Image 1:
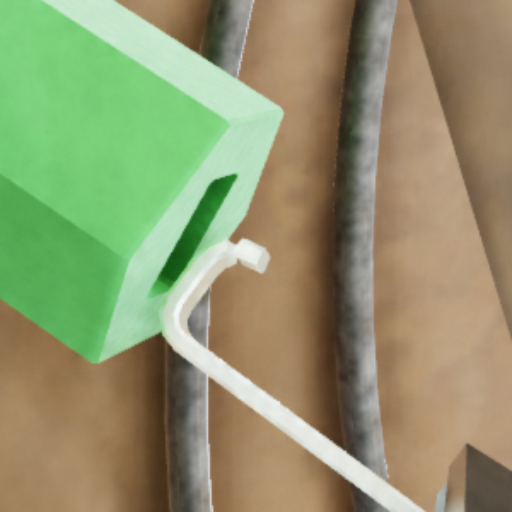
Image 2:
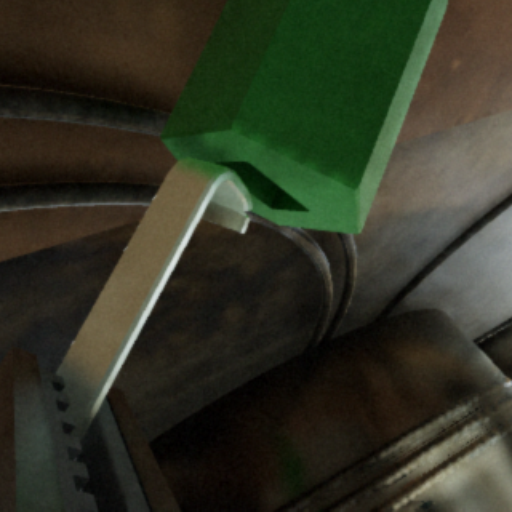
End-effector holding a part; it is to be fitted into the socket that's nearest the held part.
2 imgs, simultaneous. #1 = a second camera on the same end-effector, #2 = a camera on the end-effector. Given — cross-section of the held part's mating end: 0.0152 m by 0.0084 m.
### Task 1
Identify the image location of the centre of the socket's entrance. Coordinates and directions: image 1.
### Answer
(192, 236)

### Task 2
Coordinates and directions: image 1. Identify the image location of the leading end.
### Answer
(186, 276)

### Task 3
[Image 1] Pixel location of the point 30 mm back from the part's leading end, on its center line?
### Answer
(400, 433)

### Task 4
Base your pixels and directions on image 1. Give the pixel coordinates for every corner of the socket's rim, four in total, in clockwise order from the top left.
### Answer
(211, 180), (240, 171), (174, 288), (143, 302)

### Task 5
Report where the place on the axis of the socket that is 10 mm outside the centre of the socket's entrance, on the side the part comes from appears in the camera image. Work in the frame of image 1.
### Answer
(265, 285)

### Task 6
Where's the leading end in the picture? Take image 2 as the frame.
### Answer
(222, 175)

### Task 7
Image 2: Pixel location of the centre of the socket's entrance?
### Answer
(260, 187)

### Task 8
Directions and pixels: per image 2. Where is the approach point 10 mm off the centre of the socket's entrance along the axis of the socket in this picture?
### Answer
(236, 243)

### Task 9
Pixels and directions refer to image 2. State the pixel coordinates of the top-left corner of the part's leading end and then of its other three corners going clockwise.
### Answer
(185, 150), (229, 161), (258, 199), (217, 187)

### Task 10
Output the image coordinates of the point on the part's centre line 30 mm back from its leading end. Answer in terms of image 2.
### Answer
(131, 347)

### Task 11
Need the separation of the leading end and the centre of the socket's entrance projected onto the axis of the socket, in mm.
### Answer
1 mm

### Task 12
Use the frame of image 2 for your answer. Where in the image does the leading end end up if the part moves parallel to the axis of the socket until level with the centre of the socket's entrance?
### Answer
(225, 170)

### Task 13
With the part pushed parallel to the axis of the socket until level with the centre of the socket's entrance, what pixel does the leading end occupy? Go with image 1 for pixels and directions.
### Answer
(180, 271)

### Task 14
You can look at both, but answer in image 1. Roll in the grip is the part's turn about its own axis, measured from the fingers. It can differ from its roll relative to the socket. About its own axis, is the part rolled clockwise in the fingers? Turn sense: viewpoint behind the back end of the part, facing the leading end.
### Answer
Yes

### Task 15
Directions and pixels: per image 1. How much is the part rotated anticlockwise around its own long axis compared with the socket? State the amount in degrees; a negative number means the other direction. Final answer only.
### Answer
-21

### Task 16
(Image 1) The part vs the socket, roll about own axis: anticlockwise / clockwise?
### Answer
Clockwise

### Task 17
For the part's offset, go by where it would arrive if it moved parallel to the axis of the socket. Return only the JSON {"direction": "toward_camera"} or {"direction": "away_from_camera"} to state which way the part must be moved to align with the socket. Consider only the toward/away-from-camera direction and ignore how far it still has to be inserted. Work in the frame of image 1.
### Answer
{"direction": "toward_camera"}

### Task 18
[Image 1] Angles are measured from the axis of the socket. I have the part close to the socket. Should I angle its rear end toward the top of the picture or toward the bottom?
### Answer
Top

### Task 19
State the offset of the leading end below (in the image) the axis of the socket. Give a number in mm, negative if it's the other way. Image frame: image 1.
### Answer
4

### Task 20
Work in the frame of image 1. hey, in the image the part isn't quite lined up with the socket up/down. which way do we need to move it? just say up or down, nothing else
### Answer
up

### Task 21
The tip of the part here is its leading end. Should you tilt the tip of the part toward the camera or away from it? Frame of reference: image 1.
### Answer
away

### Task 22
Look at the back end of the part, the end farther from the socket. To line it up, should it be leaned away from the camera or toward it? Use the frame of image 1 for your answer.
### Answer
Toward it
